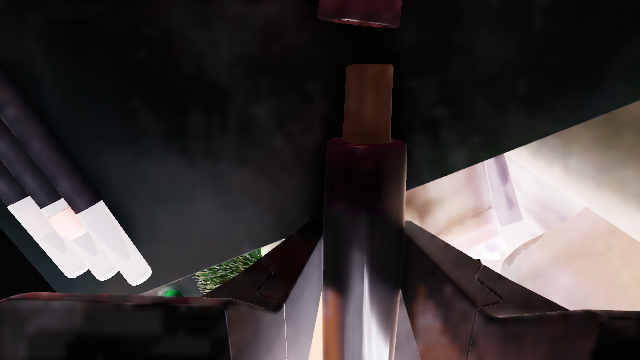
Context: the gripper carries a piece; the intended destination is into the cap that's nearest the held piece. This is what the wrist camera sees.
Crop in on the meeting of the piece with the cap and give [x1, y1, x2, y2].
[250, 0, 500, 250]
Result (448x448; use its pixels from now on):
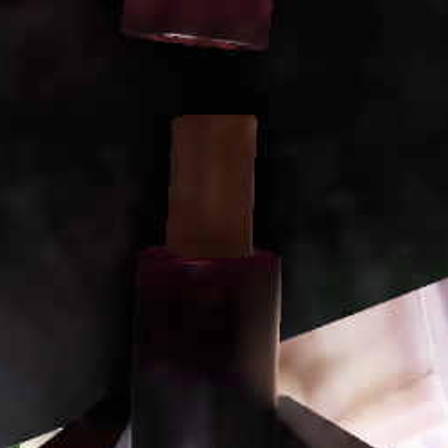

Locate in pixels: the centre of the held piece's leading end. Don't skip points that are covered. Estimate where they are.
(214, 116)

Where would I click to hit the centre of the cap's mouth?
(193, 41)

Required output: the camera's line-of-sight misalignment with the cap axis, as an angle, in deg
86

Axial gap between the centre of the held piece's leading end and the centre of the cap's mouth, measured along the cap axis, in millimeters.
9 mm

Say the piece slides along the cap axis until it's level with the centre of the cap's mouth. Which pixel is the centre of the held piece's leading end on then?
(225, 47)

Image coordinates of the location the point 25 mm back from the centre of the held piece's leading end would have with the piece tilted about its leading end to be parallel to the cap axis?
(187, 285)

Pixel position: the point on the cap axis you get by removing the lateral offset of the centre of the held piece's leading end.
(183, 113)

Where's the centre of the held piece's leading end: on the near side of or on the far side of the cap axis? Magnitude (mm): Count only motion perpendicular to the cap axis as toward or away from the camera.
Unclear from this view: somewhere between 7 mm to the near side and 6 mm to the far side. I'd look again from closer, or from another side.

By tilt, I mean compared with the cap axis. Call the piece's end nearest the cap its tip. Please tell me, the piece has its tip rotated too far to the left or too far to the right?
Too far to the left.

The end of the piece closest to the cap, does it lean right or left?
It leans left.

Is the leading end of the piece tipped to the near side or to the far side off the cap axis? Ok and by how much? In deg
5° to the far side

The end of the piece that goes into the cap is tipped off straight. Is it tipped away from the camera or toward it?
away

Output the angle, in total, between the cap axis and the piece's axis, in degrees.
8
